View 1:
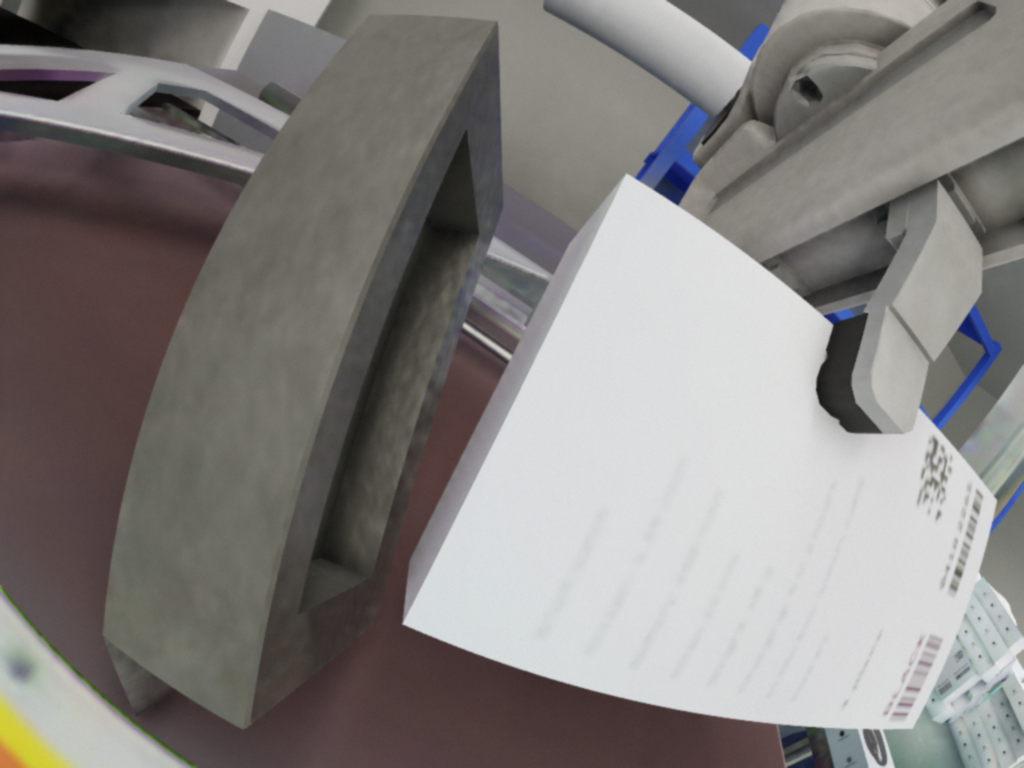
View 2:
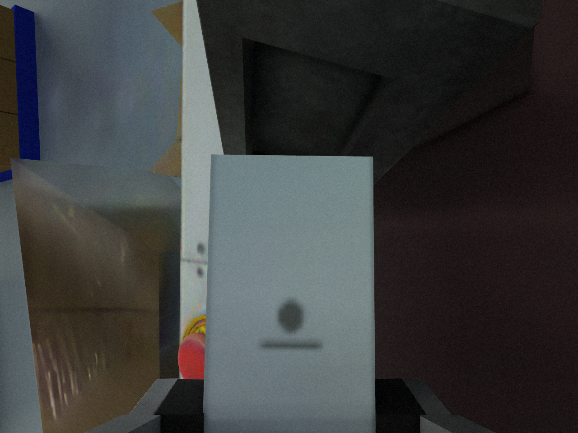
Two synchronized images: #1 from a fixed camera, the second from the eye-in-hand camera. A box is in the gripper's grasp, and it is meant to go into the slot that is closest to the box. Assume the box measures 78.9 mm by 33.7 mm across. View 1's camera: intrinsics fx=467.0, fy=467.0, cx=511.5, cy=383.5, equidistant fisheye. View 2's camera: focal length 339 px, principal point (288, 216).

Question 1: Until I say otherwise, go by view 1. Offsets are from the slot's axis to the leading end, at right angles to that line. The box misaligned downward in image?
No
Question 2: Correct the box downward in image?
Yes
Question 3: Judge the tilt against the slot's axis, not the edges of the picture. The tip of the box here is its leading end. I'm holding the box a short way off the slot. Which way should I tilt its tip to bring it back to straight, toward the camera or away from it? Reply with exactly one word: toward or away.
away
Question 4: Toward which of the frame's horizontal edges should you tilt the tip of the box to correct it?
Toward the bottom edge
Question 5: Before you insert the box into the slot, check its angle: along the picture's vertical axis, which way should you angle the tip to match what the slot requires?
Down
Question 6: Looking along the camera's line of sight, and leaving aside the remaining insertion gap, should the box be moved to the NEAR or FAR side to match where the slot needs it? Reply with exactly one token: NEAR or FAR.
NEAR
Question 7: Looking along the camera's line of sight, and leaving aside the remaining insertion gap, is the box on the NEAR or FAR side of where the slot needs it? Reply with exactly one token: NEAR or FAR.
FAR
